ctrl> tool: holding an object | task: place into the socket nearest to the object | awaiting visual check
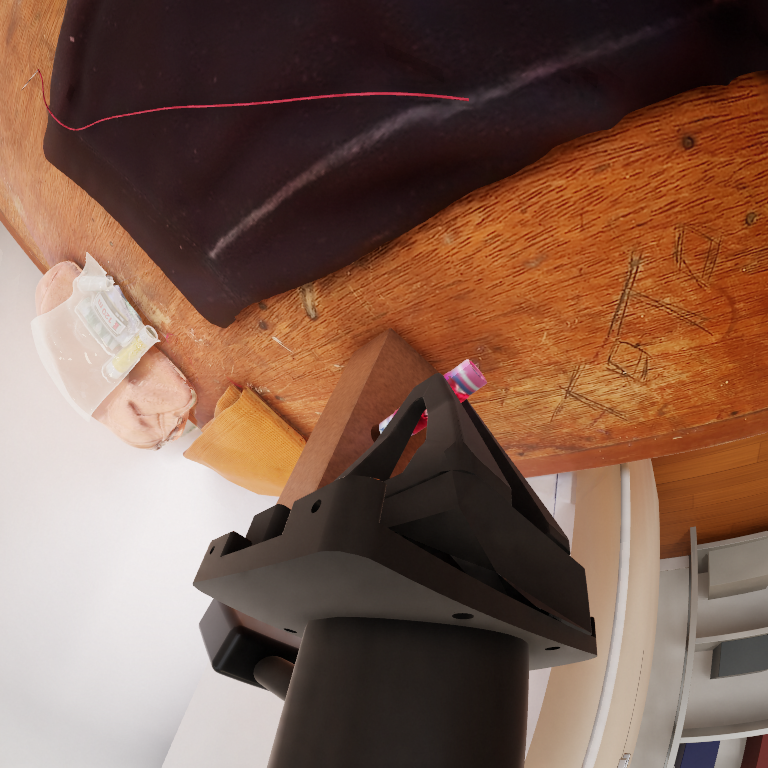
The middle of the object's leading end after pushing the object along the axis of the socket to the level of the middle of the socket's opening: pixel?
(382, 436)
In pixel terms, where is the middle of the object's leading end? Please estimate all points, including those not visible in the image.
(388, 434)
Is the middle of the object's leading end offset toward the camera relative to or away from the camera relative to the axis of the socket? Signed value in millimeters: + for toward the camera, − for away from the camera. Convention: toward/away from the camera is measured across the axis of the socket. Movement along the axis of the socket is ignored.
0.6
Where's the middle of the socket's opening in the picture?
(383, 437)
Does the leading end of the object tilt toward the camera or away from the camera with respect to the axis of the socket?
Toward
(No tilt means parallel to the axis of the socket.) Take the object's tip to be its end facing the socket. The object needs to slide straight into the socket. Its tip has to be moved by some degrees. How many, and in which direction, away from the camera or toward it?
16 degrees, away from the camera.
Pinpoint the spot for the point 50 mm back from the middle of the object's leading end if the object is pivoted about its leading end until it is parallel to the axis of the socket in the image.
(476, 401)
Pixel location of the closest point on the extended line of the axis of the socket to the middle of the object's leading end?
(389, 435)
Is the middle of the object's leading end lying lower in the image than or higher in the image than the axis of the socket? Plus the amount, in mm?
Higher, 0.6 mm
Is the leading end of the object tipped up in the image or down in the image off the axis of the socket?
Down
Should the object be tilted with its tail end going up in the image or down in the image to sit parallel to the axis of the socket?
Down
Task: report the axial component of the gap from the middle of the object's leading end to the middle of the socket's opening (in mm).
4.1 mm
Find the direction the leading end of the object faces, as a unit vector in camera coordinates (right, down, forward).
[-0.70, 0.56, 0.44]
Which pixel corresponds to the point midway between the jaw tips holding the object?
(440, 392)
